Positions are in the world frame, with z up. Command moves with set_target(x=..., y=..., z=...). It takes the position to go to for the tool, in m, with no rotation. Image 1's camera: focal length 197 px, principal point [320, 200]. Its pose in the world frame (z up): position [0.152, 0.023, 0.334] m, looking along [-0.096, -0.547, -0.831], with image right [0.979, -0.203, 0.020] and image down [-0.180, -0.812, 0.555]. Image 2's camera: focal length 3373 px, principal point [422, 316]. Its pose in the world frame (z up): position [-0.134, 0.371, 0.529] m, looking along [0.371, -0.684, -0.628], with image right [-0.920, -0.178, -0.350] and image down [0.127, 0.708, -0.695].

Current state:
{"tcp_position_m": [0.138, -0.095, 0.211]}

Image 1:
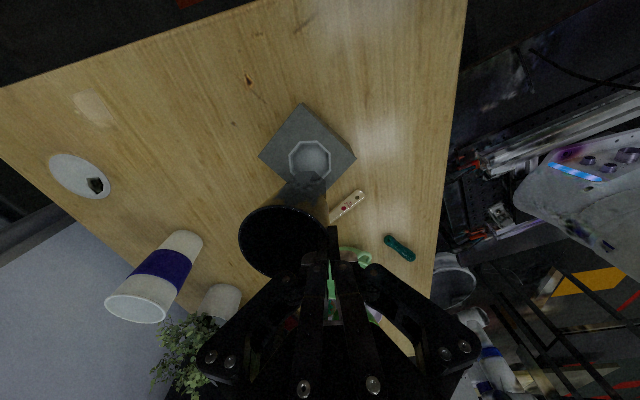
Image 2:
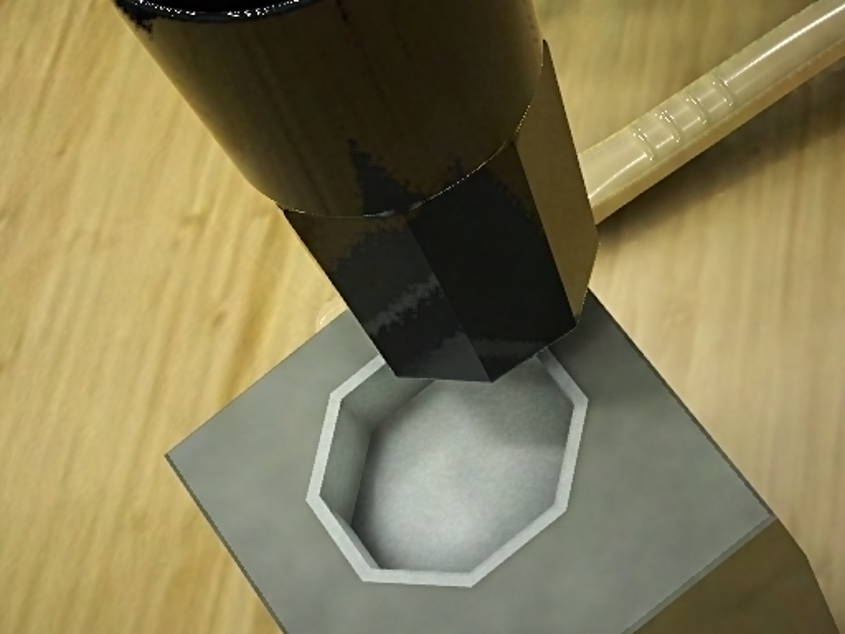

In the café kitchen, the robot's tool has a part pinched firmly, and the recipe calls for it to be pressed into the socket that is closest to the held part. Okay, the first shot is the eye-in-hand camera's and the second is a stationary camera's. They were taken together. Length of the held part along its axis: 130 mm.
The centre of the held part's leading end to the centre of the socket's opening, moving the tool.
set_target(x=0.146, y=-0.066, z=0.192)
